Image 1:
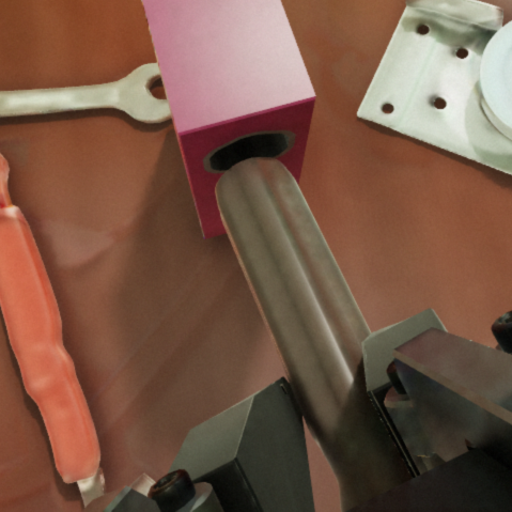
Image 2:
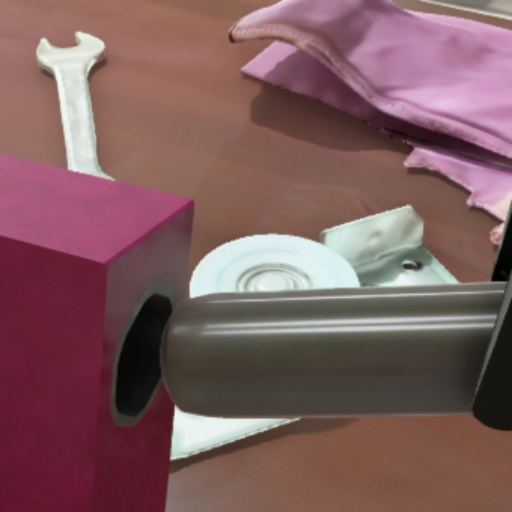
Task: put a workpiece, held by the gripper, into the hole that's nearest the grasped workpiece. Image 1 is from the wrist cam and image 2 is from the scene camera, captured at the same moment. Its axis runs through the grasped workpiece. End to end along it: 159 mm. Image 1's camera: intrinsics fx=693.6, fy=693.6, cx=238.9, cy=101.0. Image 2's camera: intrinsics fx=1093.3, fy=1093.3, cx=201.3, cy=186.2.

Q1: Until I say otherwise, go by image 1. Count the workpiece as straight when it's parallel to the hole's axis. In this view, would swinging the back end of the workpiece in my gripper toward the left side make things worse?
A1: No

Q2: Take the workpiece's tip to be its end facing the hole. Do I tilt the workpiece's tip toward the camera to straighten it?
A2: Yes.

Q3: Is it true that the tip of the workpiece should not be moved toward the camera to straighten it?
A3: No

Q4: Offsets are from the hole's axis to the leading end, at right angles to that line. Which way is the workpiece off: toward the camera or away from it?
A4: Toward the camera, 3.0 mm.
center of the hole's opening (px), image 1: (249, 152)
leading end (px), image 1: (246, 173)
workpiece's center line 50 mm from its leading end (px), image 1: (330, 359)
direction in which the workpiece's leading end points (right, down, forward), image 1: [-0.34, -0.69, 0.64]
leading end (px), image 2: (172, 357)
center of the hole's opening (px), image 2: (145, 355)
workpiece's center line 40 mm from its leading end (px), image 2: (417, 351)
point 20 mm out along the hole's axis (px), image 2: (255, 388)
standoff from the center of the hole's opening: 6.1 mm
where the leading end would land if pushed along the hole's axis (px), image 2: (139, 347)
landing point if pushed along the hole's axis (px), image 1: (239, 151)
